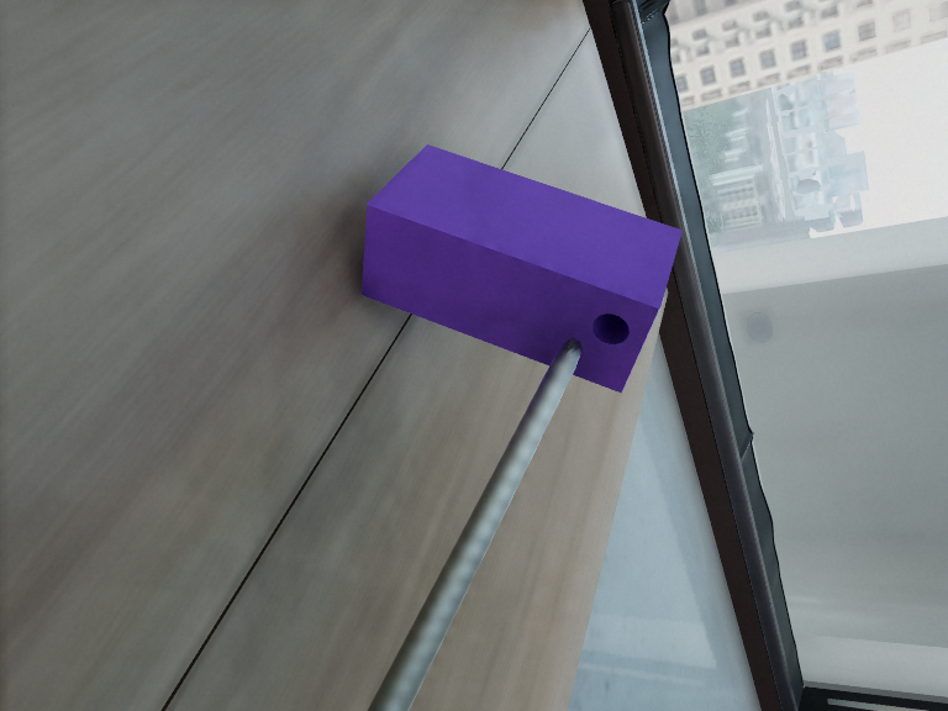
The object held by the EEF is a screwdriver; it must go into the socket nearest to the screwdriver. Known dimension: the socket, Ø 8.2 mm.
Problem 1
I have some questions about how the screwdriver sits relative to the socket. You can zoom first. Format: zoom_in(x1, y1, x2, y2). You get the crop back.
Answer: zoom_in(490, 250, 670, 430)
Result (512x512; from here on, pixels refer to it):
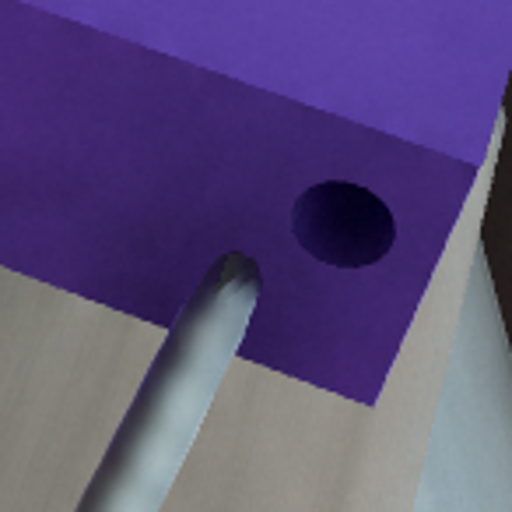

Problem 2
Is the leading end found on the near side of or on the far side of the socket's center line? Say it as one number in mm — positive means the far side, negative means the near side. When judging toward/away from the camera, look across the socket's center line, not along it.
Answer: 3.8

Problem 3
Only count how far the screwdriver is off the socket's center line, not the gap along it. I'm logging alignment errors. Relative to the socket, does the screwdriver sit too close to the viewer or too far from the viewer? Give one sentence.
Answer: It sits too far from the viewer.
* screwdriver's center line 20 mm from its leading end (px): (158, 425)
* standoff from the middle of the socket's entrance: 3.4 mm

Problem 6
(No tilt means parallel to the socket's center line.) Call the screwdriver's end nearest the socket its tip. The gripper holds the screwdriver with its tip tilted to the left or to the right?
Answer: The tip is tilted to the right.

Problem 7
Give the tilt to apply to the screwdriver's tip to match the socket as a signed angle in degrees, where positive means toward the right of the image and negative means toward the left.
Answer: -3.1°
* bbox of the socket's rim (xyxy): [290, 181, 395, 268]
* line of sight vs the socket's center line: 37.7°
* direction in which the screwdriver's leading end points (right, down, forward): [0.41, -0.61, 0.68]

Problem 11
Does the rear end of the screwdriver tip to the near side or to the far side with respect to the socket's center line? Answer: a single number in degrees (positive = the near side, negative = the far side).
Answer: -2.3
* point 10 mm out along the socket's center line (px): (314, 302)
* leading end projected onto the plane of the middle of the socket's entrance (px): (254, 233)
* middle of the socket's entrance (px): (342, 225)
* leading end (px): (244, 258)
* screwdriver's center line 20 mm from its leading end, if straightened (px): (175, 424)
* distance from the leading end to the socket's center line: 7.3 mm
